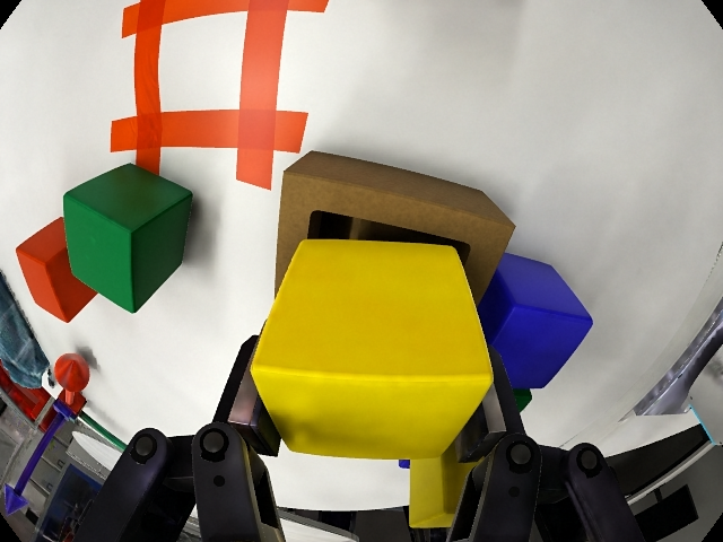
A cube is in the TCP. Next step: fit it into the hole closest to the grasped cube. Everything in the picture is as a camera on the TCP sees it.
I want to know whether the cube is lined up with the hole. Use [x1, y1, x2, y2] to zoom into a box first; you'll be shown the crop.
[240, 180, 580, 520]
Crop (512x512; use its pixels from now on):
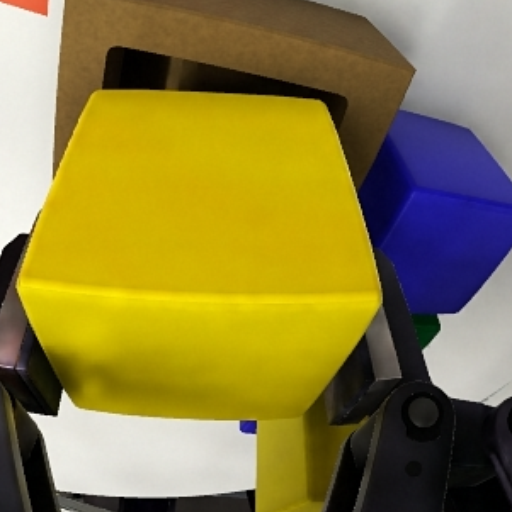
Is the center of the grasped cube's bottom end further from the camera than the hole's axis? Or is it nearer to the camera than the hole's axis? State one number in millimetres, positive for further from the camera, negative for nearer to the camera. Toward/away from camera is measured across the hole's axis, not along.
+0.6
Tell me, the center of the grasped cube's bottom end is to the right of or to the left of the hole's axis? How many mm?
0.4 mm left
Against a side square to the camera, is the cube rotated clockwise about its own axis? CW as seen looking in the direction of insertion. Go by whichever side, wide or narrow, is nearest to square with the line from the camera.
yes
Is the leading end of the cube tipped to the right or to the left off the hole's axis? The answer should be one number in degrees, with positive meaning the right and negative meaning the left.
-1
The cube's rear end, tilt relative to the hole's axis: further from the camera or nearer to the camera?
further
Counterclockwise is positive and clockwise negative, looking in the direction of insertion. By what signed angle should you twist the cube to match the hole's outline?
-10°
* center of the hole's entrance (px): (206, 170)
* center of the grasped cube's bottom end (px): (204, 179)
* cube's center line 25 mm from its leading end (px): (203, 263)
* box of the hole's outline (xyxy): [87, 43, 353, 262]
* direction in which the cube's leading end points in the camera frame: [0.04, -0.60, 0.80]
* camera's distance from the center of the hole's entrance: 10.9 cm
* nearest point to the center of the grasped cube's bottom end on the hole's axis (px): (206, 177)
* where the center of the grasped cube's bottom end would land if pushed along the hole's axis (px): (204, 172)
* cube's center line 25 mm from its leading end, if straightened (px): (200, 256)
